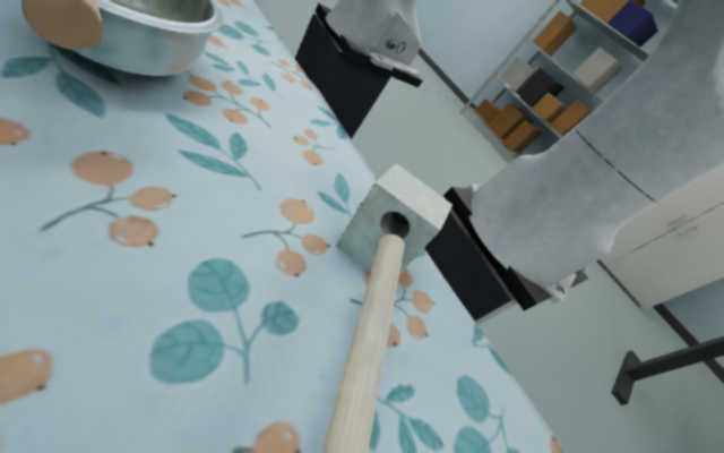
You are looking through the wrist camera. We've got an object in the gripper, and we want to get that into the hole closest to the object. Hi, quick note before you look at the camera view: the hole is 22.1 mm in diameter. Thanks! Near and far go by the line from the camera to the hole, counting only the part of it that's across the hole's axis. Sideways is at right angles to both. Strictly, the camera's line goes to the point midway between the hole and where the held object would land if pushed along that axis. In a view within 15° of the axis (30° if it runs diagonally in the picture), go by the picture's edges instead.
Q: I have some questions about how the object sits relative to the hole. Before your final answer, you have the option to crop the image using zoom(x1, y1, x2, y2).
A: zoom(320, 170, 460, 310)
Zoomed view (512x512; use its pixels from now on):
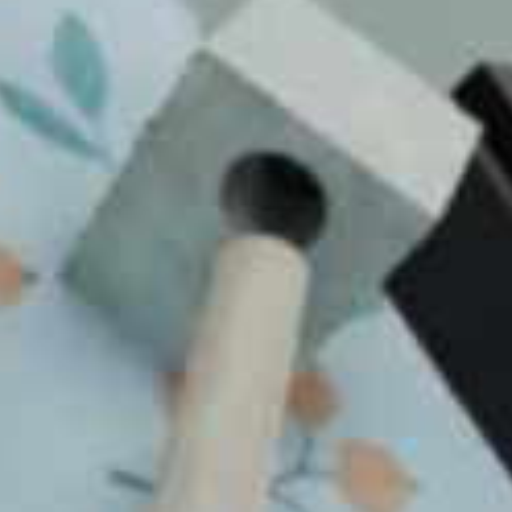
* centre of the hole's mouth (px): (272, 203)
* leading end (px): (262, 268)
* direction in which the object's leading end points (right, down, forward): [0.22, -0.59, 0.78]
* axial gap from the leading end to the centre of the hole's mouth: 13.8 mm
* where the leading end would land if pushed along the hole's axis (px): (286, 233)
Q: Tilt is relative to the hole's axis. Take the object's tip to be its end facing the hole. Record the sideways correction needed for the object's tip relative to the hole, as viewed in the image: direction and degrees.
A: Right, 14°
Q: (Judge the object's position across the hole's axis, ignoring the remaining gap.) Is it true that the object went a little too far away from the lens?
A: Yes
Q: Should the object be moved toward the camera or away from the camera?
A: toward the camera
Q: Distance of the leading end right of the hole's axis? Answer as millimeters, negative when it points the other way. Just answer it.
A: 5.7
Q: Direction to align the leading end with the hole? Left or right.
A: left
